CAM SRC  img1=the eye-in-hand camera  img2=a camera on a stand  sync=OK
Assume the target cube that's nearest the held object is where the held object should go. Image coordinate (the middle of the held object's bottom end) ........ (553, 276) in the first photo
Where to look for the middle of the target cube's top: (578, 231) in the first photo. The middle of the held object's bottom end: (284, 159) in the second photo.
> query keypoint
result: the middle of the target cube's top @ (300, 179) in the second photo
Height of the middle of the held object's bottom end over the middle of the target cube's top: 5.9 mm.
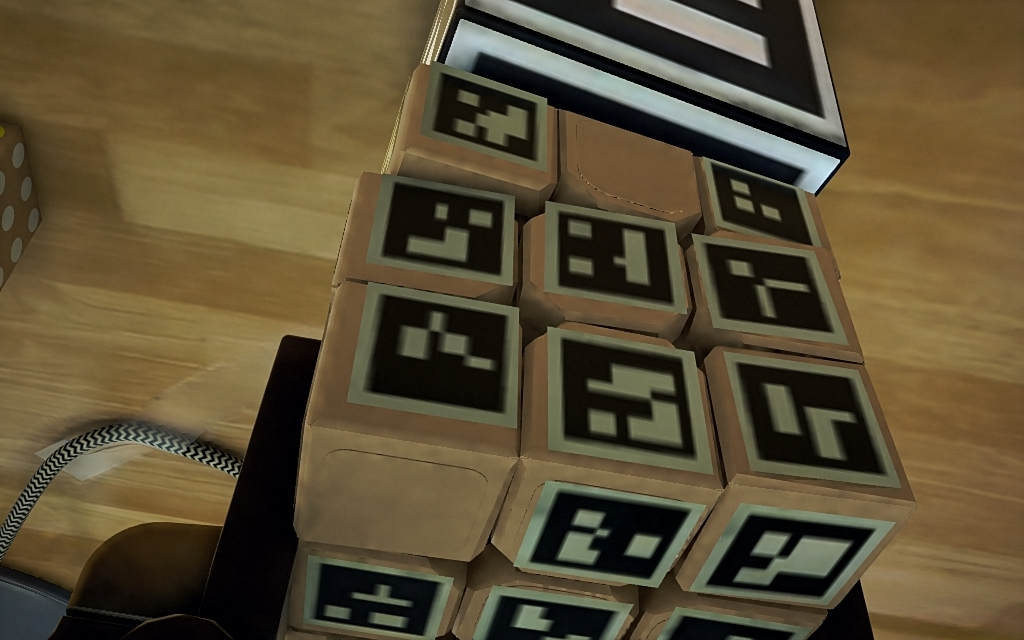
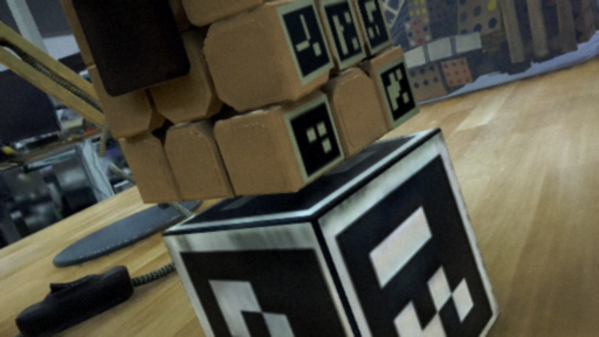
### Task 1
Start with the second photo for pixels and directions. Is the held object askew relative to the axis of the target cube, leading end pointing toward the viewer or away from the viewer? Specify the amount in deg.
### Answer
away, 3 degrees
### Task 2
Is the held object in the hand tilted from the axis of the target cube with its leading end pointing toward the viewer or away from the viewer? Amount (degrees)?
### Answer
away, 3 degrees
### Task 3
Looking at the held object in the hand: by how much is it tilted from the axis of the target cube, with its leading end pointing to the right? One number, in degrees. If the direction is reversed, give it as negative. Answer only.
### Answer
-3
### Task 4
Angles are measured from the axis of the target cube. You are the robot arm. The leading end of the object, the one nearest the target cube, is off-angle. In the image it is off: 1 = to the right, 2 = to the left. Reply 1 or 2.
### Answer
2
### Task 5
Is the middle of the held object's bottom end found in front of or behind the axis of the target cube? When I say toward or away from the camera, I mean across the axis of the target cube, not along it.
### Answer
behind
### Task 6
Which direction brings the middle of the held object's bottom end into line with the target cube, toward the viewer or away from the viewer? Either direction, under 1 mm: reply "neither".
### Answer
toward
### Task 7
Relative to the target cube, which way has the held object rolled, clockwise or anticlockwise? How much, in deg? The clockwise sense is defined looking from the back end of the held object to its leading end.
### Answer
anticlockwise, 1 degree
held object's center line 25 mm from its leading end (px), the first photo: (547, 403)
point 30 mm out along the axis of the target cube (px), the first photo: (568, 390)
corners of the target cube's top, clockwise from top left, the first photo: (454, 4), (856, 154), (664, 388), (353, 294)
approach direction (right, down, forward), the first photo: [0.09, -0.74, 0.67]
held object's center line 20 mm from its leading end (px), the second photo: (260, 88)
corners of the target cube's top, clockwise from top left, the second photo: (157, 233), (293, 159), (442, 125), (312, 217)
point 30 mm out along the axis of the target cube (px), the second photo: (258, 71)
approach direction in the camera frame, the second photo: [0.35, 0.92, 0.16]
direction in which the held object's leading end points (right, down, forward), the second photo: [0.30, 0.93, 0.22]
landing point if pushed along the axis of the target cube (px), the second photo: (292, 179)
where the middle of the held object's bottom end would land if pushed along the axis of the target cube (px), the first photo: (555, 248)
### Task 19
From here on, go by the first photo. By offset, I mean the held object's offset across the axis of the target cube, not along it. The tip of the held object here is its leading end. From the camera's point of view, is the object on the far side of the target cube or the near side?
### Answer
The far side
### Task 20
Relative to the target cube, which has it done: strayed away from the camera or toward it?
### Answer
away
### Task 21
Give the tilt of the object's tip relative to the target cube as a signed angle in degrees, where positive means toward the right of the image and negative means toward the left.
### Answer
-2°
